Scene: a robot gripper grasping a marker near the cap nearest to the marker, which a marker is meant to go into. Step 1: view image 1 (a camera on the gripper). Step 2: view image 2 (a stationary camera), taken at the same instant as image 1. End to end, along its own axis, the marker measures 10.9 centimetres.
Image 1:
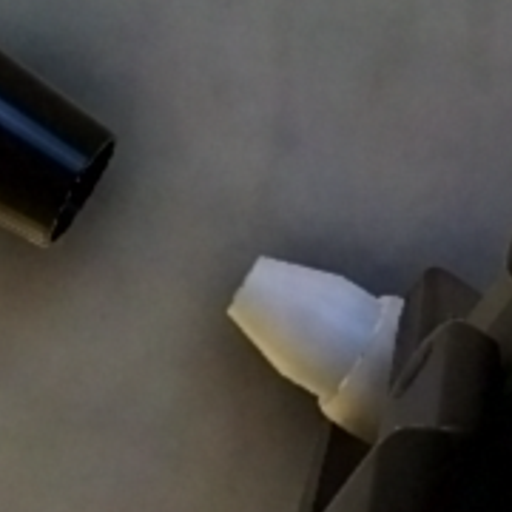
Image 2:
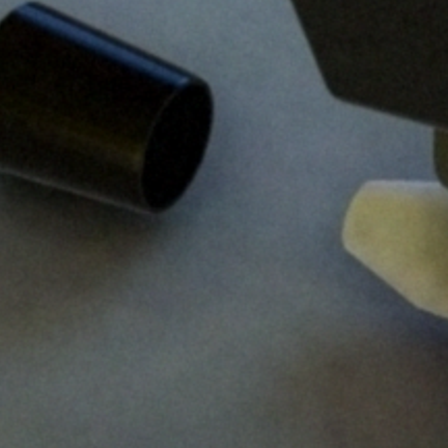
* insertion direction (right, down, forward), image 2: [-0.86, -0.31, 0.41]
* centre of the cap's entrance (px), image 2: (176, 145)
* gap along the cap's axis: 23 mm
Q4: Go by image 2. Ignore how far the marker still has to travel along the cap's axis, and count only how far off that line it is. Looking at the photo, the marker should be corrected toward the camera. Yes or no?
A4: Yes
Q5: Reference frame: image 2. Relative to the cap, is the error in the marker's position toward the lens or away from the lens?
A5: Away from the lens
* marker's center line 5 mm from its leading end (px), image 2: (400, 230)
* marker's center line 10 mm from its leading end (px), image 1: (310, 324)
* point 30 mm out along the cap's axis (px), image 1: (285, 315)
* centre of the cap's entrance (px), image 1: (82, 191)
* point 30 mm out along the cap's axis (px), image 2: (410, 234)
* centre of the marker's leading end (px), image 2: (360, 215)
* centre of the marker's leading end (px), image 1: (243, 283)
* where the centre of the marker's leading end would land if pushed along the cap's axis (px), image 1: (85, 186)
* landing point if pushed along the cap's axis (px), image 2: (178, 147)
